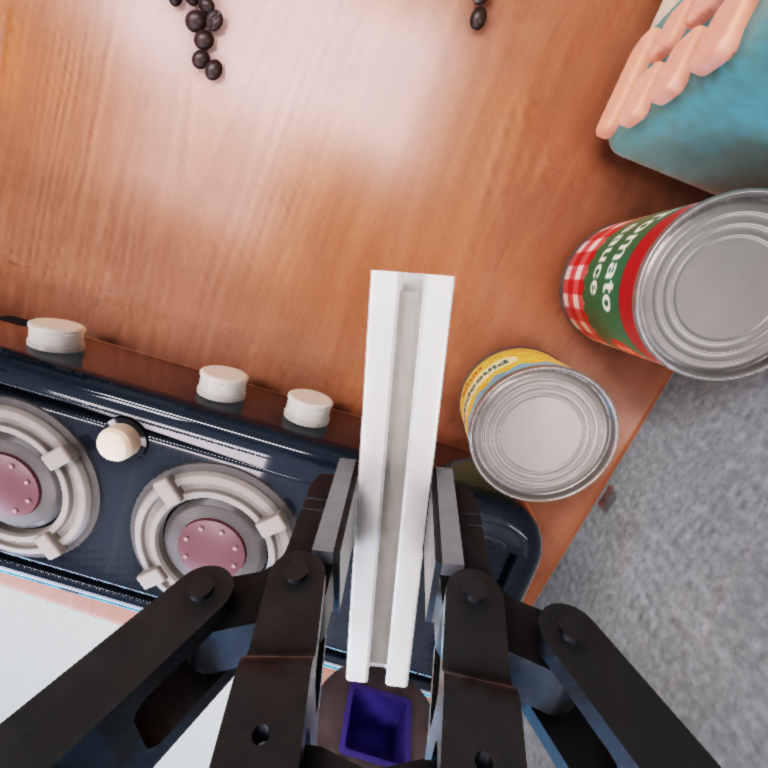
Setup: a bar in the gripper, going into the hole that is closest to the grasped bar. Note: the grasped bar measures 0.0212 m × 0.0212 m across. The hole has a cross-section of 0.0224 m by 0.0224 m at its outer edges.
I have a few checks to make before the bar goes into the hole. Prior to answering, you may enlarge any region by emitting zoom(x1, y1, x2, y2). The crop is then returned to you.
zoom(270, 408, 630, 768)
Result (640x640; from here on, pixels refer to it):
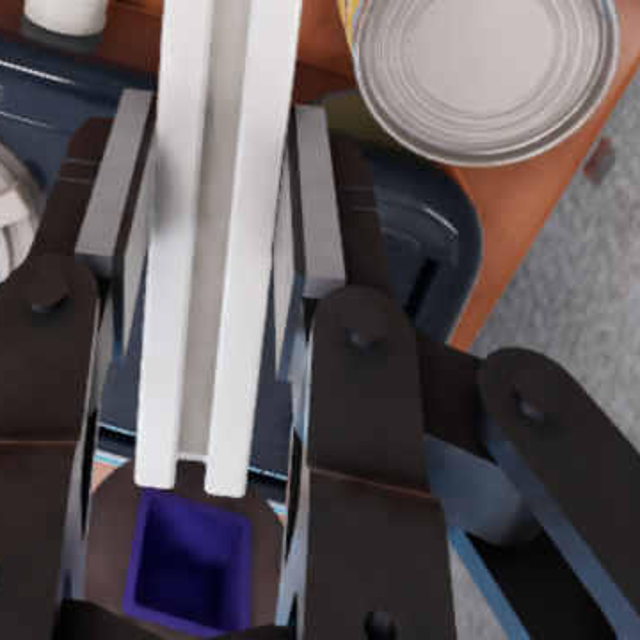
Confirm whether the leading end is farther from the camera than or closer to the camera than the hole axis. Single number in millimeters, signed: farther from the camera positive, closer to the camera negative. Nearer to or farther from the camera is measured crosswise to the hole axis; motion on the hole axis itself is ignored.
-3.7
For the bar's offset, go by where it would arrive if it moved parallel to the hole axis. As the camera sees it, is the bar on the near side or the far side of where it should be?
the near side
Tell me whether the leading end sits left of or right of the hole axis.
left
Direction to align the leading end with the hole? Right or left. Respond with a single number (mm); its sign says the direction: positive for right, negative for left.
8.0
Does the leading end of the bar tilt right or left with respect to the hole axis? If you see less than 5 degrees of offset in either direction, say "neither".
right
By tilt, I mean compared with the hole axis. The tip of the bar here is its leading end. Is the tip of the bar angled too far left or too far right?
Too far right
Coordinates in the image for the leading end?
[193, 440]
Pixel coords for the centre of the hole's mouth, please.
[191, 561]
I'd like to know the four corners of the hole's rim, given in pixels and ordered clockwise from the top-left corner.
[149, 496], [242, 524], [239, 636], [132, 603]
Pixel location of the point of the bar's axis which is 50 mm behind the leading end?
[212, 227]
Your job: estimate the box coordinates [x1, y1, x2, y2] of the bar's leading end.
[133, 390, 246, 498]
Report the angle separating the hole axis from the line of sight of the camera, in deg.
37 degrees
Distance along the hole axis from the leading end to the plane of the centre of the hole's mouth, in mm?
33.6 mm
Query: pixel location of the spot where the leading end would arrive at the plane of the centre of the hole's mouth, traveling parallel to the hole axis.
[151, 558]
